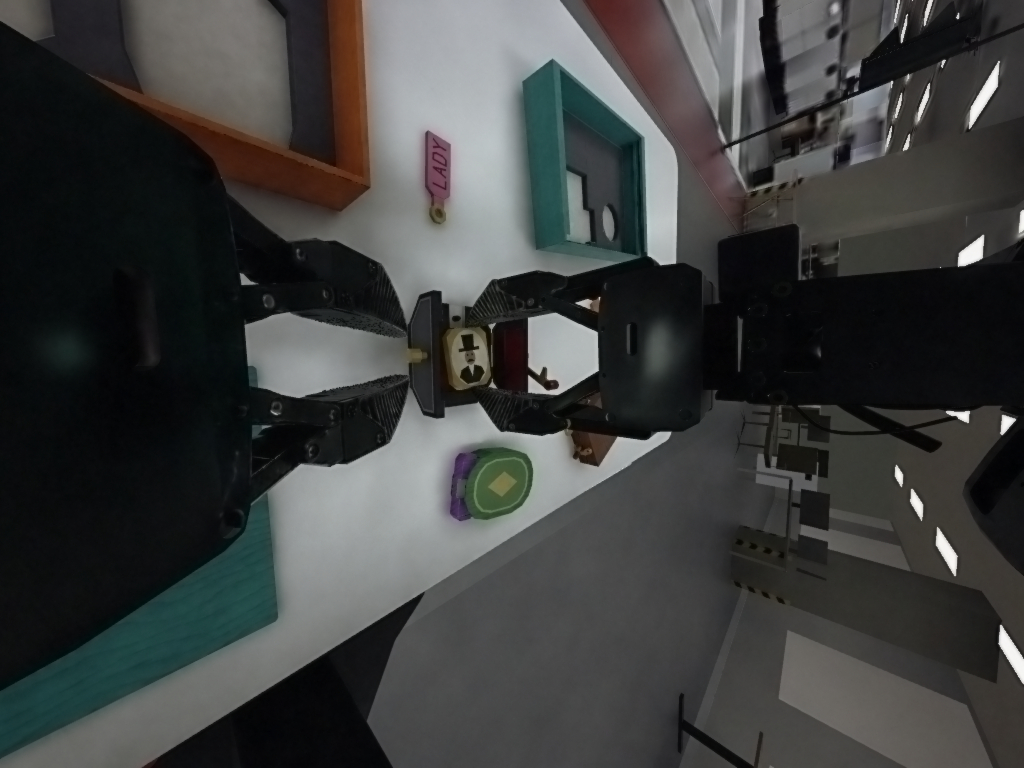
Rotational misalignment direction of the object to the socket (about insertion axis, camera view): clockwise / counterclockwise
counterclockwise
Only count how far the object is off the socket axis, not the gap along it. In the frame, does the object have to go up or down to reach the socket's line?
It has to go down in the frame.
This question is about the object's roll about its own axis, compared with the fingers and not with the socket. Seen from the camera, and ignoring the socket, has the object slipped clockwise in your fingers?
No
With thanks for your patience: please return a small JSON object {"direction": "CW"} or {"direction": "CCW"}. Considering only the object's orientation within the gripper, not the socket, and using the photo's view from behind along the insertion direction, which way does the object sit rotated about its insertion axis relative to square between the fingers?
{"direction": "CCW"}
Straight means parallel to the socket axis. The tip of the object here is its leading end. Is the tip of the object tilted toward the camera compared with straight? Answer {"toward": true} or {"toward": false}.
{"toward": false}
